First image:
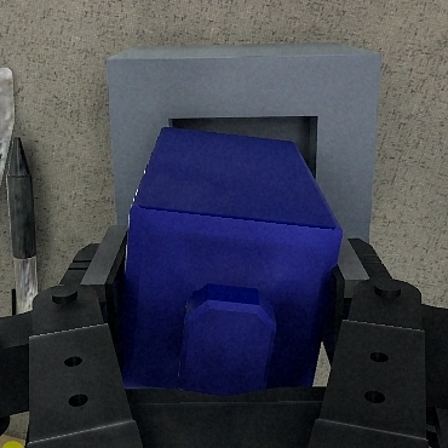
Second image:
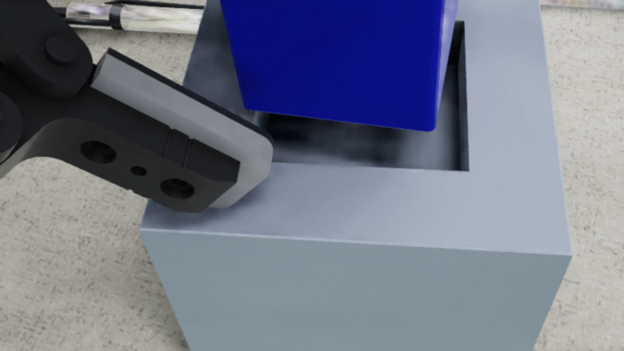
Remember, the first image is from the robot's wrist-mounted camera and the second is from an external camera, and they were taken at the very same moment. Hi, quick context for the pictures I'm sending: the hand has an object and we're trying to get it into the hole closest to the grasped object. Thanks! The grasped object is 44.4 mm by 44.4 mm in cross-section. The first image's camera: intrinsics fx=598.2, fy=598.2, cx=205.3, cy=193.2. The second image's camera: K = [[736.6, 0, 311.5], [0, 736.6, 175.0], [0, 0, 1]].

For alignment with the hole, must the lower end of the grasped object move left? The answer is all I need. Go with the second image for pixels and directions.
no
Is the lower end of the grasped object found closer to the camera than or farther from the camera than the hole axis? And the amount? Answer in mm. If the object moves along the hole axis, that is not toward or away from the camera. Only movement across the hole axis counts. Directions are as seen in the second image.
farther, 8 mm
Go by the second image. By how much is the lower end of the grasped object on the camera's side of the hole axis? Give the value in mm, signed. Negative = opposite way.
-8
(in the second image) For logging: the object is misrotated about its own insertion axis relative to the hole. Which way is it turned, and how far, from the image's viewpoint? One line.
clockwise 7.7 degrees
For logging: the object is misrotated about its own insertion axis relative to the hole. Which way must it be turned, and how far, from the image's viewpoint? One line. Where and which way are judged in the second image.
counterclockwise 7.7 degrees
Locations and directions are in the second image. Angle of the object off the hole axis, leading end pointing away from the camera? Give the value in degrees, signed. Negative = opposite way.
-0.3
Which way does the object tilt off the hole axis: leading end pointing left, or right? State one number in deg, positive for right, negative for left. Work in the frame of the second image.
1.7
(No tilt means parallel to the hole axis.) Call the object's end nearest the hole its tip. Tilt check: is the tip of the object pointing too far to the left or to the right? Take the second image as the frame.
right
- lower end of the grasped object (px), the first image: (220, 197)
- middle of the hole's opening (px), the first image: (243, 188)
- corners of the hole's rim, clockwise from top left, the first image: (167, 117), (318, 114), (313, 254), (173, 257)
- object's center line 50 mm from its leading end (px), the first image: (222, 259)
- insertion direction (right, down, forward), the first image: [0.01, -0.29, 0.96]
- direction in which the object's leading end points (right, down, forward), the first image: [0.01, -0.32, 0.95]
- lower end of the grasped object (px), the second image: (355, 56)
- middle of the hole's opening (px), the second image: (362, 86)
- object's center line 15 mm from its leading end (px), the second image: (352, 7)
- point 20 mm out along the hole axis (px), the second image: (362, 21)
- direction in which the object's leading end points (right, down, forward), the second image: [0.08, 0.61, 0.79]
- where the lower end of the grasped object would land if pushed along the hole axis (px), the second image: (355, 63)
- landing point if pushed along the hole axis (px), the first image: (220, 195)
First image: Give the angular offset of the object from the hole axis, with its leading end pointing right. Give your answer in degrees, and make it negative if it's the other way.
0.3
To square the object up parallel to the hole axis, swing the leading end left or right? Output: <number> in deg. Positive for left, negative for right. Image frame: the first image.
0.3
